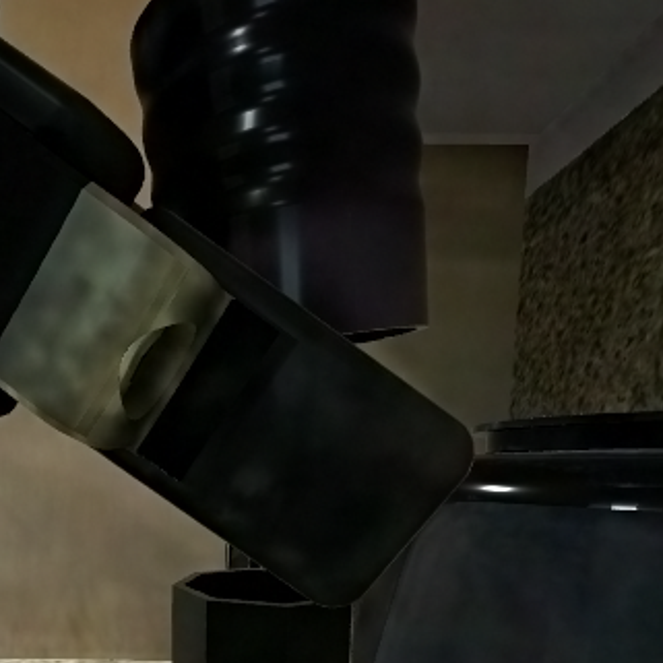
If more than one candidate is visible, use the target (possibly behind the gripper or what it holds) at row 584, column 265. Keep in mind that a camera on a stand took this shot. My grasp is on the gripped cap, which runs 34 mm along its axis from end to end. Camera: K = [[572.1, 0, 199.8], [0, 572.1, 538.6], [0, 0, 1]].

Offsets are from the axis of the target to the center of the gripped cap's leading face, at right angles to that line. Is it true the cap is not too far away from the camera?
Yes

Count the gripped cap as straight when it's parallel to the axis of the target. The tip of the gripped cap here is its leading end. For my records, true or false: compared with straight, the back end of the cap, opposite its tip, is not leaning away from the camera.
True

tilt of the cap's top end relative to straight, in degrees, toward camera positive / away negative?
+8°

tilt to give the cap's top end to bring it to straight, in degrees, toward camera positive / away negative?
-8°

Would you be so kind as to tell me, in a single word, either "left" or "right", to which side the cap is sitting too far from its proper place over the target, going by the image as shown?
right

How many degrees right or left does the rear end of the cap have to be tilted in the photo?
8° right.

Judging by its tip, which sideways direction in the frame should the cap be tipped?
Left
